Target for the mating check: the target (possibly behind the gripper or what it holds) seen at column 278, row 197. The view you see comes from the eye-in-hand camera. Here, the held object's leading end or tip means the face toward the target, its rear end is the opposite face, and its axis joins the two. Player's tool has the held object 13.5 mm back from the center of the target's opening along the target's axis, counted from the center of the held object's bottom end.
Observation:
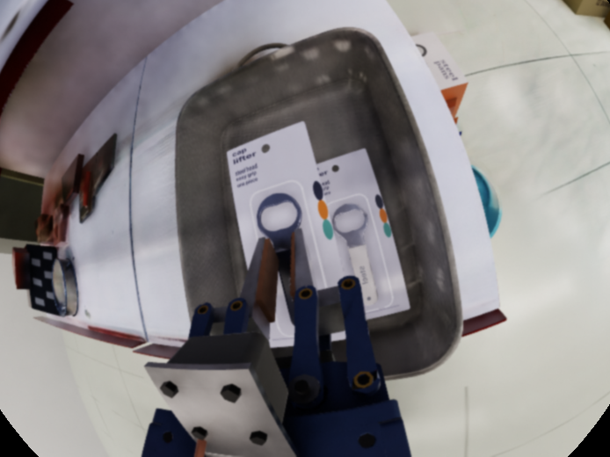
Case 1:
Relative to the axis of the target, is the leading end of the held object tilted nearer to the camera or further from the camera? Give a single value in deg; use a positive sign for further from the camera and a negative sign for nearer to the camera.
3
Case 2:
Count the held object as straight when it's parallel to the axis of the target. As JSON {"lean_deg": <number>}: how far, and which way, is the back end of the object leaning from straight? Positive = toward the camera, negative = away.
{"lean_deg": 3}
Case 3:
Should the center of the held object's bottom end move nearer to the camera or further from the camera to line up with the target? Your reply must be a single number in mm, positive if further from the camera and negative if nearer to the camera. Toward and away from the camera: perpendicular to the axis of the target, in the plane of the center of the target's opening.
19.7
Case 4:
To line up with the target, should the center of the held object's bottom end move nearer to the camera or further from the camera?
further
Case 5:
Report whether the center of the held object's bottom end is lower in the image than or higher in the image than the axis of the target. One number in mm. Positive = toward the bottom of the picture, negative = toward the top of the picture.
27.2
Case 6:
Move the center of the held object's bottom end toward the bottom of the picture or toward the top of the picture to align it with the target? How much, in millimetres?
27.2 mm up
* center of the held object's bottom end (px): [284, 236]
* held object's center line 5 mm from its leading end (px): [282, 236]
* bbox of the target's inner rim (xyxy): [179, 22, 459, 370]
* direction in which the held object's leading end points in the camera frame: [0.29, 0.13, 0.95]
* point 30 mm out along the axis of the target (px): [259, 190]
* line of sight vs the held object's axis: 21 deg
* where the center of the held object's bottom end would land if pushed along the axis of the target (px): [292, 237]
